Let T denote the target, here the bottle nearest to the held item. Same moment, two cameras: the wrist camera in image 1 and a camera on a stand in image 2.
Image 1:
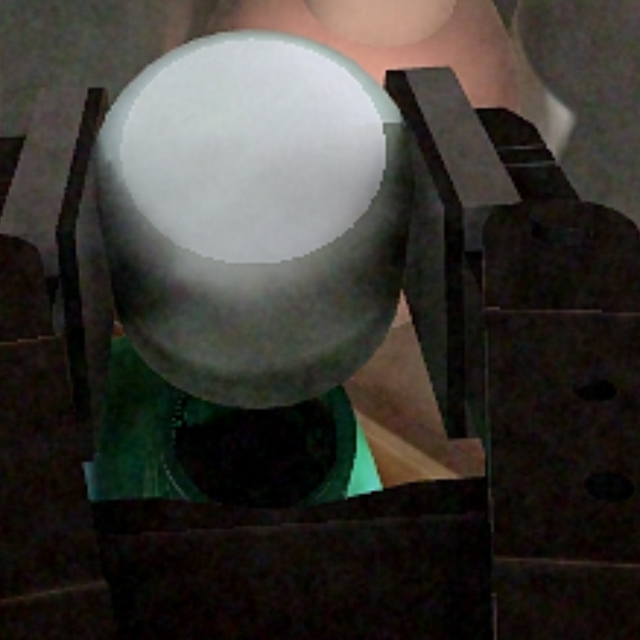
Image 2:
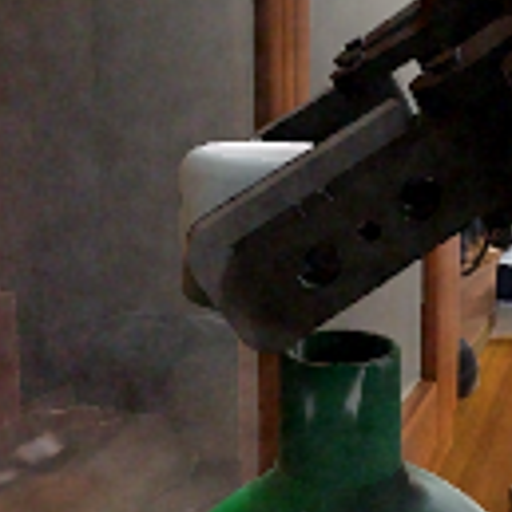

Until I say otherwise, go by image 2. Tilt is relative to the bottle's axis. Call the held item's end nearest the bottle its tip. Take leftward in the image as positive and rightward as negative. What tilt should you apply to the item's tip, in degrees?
-2.3°
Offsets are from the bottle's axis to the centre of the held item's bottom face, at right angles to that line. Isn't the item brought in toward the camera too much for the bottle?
Yes
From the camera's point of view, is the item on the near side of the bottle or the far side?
The near side.
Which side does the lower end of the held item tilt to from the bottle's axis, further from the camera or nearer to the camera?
Further
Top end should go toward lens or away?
away
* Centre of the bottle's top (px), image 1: (255, 428)
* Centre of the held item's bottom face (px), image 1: (256, 268)
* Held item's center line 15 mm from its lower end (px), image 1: (254, 194)
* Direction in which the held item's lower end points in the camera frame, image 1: [0.03, 0.65, 0.76]
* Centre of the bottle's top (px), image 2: (340, 347)
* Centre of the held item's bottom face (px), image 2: (272, 285)
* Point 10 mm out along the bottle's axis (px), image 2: (340, 294)
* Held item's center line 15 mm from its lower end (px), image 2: (275, 201)
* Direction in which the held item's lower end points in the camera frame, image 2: [-0.05, 0.98, 0.19]
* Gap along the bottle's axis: 12.5 mm
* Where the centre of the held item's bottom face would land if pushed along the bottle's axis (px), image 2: (273, 353)
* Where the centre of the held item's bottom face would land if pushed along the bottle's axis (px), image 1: (248, 325)
